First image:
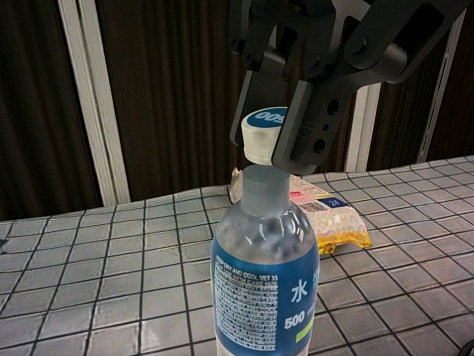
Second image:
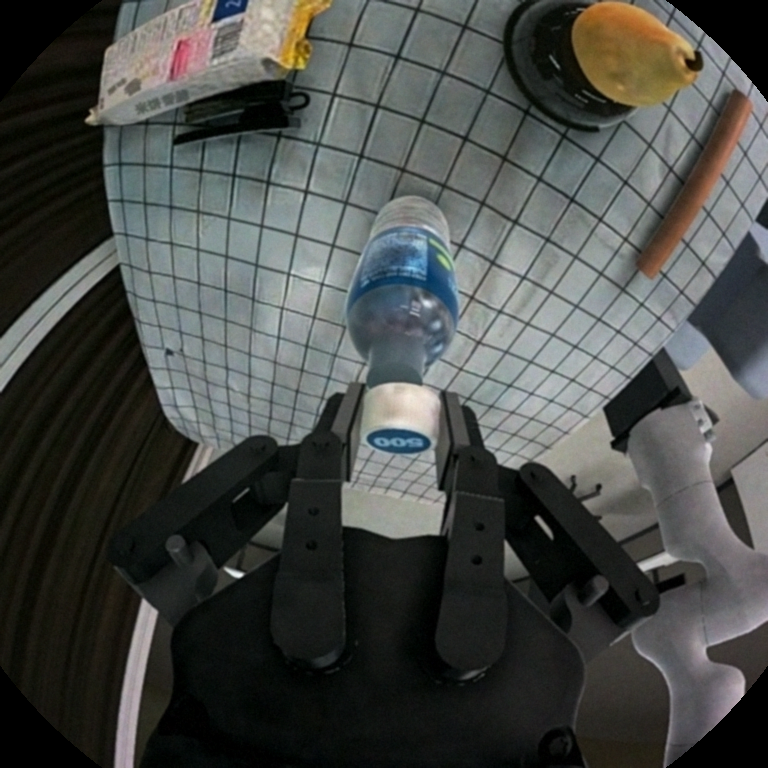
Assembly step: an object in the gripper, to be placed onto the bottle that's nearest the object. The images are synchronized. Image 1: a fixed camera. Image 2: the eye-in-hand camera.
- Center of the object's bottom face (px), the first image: [276, 149]
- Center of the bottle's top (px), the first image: [266, 172]
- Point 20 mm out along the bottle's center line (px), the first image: [267, 135]
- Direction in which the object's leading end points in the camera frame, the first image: [0.15, 0.85, 0.51]
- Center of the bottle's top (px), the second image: [394, 382]
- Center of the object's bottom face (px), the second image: [402, 403]
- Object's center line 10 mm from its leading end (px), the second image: [400, 425]
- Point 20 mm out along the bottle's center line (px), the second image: [390, 419]
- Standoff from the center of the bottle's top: 13.3 mm
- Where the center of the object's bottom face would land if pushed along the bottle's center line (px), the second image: [404, 380]
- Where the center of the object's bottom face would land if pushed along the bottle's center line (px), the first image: [275, 174]

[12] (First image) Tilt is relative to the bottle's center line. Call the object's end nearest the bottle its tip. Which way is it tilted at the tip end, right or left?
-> right

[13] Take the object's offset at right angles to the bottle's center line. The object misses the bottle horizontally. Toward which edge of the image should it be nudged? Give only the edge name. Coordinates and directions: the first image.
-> left

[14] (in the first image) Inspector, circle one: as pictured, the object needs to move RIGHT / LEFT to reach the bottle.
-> Left

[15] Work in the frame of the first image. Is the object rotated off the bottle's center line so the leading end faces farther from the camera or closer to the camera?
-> Farther

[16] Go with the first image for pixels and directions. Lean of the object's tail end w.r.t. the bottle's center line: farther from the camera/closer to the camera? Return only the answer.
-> Closer

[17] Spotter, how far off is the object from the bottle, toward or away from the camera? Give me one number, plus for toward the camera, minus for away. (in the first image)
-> +1.8 mm

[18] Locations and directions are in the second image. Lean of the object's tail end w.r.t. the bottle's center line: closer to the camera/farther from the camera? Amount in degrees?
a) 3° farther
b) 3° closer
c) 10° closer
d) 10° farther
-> d

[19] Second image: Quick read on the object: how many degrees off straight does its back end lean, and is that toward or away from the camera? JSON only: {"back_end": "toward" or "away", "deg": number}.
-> {"back_end": "away", "deg": 10}

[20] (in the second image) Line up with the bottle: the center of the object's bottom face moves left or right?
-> Left

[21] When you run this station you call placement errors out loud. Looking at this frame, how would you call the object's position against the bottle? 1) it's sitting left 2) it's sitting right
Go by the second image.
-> 2
